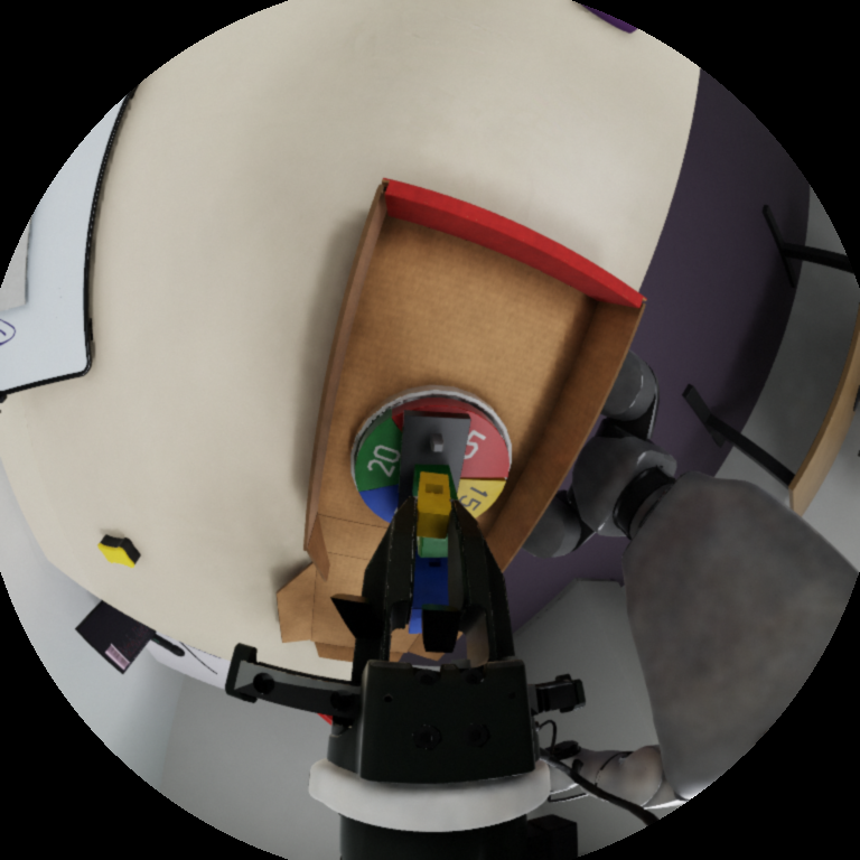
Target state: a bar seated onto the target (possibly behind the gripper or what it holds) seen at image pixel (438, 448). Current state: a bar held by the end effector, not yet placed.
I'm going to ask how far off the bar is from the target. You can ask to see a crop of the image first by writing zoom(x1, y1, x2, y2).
zoom(350, 400, 480, 530)
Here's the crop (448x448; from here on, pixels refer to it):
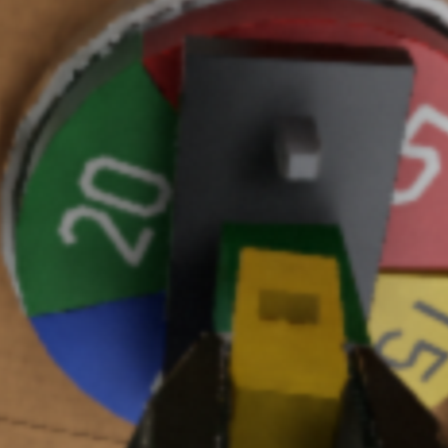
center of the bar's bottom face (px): (283, 294)
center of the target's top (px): (302, 167)
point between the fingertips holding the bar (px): (285, 349)
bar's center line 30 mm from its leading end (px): (282, 397)
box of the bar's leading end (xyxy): [231, 246, 336, 340]
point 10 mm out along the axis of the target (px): (310, 199)
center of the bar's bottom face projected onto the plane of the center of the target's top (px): (267, 207)
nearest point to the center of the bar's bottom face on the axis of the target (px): (322, 250)
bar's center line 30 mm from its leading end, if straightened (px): (308, 435)

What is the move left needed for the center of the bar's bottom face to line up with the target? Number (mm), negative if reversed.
-7.0

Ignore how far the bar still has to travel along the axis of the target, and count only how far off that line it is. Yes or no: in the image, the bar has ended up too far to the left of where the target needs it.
Yes

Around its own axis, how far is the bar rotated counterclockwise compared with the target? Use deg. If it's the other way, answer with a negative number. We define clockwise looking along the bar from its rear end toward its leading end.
-2

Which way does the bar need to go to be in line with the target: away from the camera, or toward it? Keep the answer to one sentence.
It needs to go toward the camera.

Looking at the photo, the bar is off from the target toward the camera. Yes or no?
No

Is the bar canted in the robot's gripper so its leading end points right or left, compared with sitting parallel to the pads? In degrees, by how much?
right, 3°

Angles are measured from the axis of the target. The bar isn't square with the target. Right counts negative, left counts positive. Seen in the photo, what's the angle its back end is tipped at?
4°

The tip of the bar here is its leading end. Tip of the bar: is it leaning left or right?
Right.

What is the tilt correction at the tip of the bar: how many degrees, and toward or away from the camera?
13° toward the camera

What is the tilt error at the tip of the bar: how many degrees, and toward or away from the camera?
13° away from the camera
